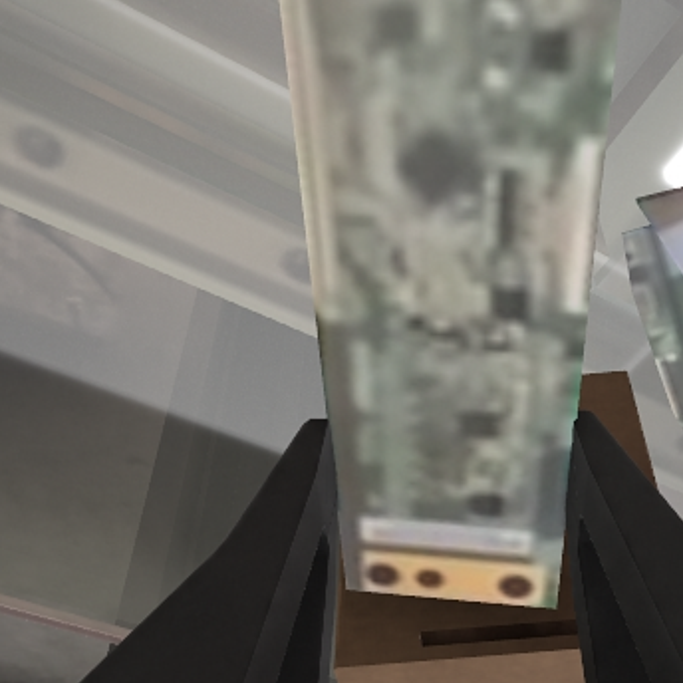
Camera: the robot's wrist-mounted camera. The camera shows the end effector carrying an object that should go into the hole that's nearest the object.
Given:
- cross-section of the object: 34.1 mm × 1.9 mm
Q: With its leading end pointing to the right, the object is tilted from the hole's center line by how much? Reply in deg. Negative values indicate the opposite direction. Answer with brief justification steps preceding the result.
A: Leading end at (450, 594)
50 mm back along its center line: (449, 350)
If it were straight, that would be at (418, 368)
The difference has a component of 32.7 px to the right
At about 7.82 px/mm, that's 32.7 / 7.82 = 4.2 mm
Its tail end leans asin(4.2 / 50) = 5° that way, so its leading end points to the left
So: -5

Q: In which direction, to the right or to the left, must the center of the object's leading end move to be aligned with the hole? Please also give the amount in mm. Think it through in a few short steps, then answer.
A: Leading end at (450, 594), hole at (522, 631)
Gap along the axis ≈ 12.3 mm
Pushed straight in, it lands at (456, 635)
Its miss has a component of 65.8 px to the left
Scale that way ≈ 5.86 px/mm
Offset = 65.8 / 5.86 = 11.2 mm
So: right, 11.2 mm

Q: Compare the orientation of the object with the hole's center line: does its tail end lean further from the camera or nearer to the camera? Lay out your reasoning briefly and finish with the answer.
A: If it were straight, the object would be seen about 34° from end-on
It's seen about 38° from end-on
Its tail end leans 38 - 34 = 4° further from the camera, so its leading end points nearer to the camera
So: further

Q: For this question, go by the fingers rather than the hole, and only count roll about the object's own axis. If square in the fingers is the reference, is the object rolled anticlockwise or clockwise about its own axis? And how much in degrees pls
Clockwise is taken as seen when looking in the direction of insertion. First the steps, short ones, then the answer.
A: Across its leading end, its midline runs from (347, 585) to (556, 604)
Square in the fingers, that would run from (345, 597) to (555, 592)
So it's rolled about 8° clockwise
So: clockwise, 8°

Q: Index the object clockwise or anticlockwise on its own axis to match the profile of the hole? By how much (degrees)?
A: anticlockwise, 9°

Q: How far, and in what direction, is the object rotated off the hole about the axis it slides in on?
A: 9 degrees clockwise
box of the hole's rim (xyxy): [419, 615, 627, 646]
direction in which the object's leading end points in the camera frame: [0.01, 0.77, 0.64]
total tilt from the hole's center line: 6°
